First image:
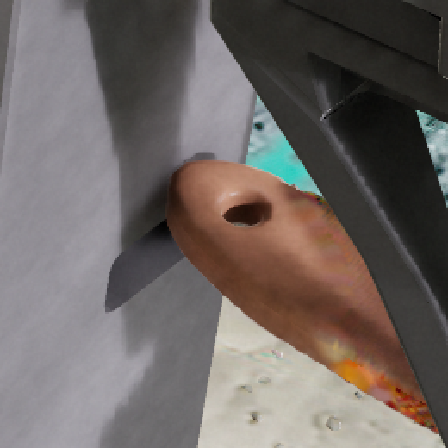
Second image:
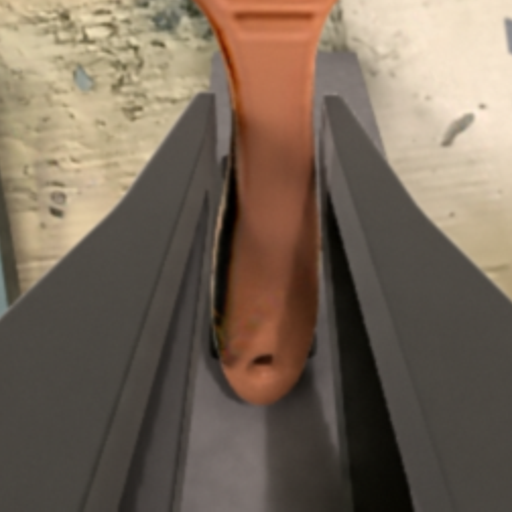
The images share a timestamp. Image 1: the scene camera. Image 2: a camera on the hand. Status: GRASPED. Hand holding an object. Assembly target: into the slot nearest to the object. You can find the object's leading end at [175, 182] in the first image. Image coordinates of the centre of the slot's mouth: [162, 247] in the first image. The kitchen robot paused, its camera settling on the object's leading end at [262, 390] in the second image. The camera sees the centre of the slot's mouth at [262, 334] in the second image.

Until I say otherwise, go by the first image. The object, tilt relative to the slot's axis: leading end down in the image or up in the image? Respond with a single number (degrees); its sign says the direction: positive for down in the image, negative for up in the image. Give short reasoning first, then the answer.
Leading end at [175, 182]
30 mm back along its center line: [355, 300]
If it were straight, that would be at [356, 297]
The difference has a component of 3.0 px down in the image
At about 7.81 px/mm, that's 3.0 / 7.81 = 0.4 mm
Its rear end leans asin(0.4 / 30) = 1° that way, so its leading end points up in the image
Answer: -1

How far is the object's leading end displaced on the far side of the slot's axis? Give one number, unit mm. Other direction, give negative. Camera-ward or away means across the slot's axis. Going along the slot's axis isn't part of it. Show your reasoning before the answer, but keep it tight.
The first image: leading end at [175, 182], slot at [162, 247]
The second image: leading end at [262, 390], slot at [262, 334]
Let g be the gap along the axis, d the offset away from the first image's camera, and s the offset downward in the first image
s ≈ -8.2 mm
In the first image it looks -3.3 mm out along the axis: 0.92 g + 0.4 d = -3.3
In the second image it looks 0.2 mm across the axis (right is positive): -0.7 d + 0.71 s = 0.2
Solving: g = 0.2 mm, d = -8.6 mm
Answer: -8.6

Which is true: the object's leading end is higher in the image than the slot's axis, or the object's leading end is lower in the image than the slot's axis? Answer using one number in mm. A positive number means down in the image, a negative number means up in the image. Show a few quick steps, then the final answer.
Leading end at [175, 182], slot at [162, 247]
Gap along the axis ≈ 0.2 mm
Pushed straight in, it lands at [173, 181]
Its miss has a component of 62.1 px up in the image
Scale that way ≈ 7.62 px/mm
Offset = 62.1 / 7.62 = 8.1 mm
Answer: -8.1

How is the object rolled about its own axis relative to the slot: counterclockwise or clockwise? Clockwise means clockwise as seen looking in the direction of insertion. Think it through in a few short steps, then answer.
Across its leading end, its midline runs from [157, 196] to [192, 167]
Matched to the slot, that would run from [158, 194] to [191, 169]
So it's rolled about 5° counterclockwise
Answer: counterclockwise

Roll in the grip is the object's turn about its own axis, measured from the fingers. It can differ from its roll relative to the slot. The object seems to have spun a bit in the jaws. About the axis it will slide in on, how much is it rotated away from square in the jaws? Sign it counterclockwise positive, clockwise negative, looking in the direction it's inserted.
7°

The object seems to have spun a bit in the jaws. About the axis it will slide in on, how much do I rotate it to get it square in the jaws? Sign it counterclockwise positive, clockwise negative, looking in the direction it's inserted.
-7°
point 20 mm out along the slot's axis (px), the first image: [280, 323]
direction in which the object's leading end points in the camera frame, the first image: [-0.79, -0.52, 0.33]
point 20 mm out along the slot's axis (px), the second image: [264, 266]
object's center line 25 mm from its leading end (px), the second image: [264, 297]
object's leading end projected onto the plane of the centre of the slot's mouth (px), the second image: [262, 391]

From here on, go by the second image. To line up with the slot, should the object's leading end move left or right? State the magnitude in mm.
0.2 mm left
